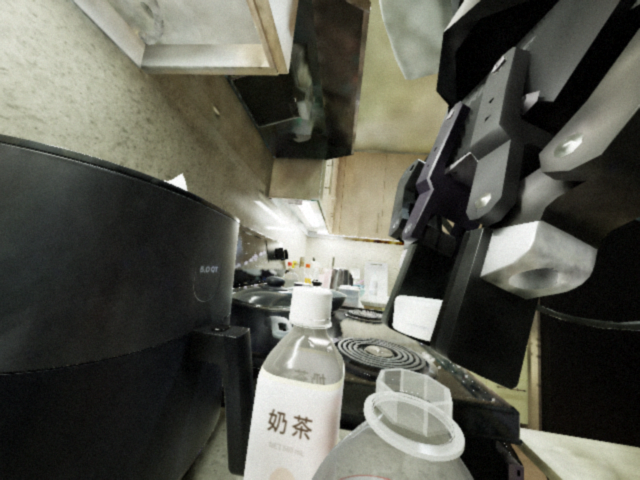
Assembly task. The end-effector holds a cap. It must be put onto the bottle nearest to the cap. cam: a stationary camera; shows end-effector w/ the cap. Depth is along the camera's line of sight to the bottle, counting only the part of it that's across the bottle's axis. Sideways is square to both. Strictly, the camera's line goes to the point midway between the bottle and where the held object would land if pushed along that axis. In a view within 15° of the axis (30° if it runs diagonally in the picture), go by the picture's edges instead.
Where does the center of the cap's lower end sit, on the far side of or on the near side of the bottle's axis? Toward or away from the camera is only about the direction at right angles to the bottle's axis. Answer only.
far side
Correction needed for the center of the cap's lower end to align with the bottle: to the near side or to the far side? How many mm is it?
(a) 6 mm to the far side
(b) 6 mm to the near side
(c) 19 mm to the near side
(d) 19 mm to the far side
b
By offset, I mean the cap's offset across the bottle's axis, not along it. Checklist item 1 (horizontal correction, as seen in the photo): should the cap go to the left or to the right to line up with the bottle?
Left
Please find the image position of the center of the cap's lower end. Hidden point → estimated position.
(435, 335)
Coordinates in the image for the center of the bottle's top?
(412, 384)
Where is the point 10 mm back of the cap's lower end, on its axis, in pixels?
(436, 305)
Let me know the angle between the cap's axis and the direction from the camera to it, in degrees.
79
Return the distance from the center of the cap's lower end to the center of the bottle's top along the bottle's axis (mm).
15
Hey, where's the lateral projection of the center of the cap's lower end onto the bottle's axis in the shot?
(415, 335)
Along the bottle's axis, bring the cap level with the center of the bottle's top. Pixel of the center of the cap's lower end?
(433, 382)
